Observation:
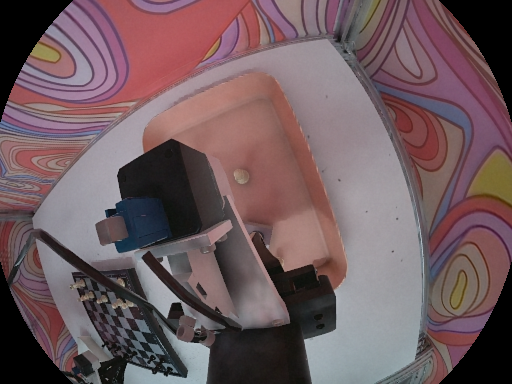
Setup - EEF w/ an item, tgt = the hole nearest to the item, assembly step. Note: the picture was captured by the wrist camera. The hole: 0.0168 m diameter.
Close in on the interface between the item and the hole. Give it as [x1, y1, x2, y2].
[200, 200, 300, 300]
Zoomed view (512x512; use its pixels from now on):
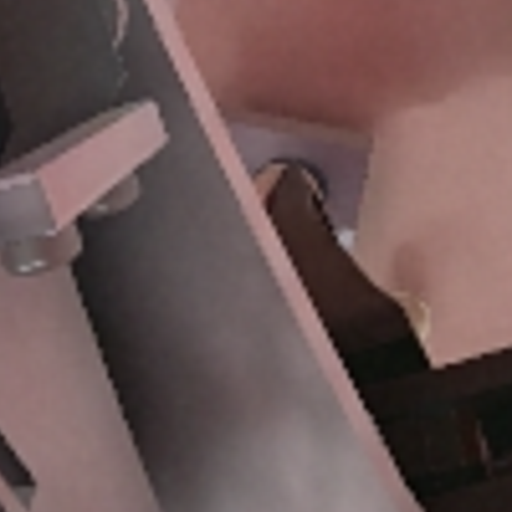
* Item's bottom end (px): (285, 198)
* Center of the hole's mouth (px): (290, 194)
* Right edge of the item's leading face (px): (320, 199)
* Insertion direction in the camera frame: [0.11, 0.04, 0.99]
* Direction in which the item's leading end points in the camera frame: [0.14, 0.04, 0.99]

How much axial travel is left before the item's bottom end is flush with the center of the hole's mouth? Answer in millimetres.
Hard to tell when looking along the axis: about 0 to 19 mm. A look from the side would settle it.
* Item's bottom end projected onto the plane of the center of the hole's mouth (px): (287, 193)
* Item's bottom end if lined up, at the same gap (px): (287, 199)
